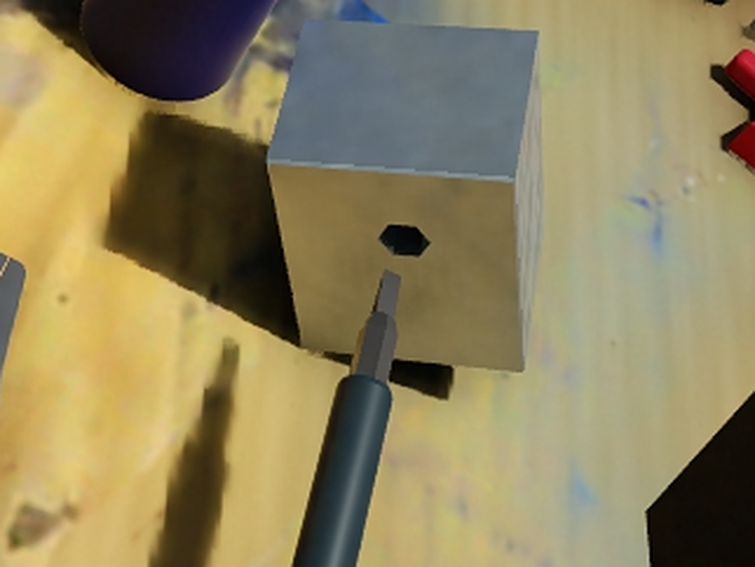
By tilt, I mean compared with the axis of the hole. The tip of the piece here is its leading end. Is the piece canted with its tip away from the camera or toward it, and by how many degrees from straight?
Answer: Tip toward the camera, 4.2°
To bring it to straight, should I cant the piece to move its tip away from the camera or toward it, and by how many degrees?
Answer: Tip away from the camera, 4.2°
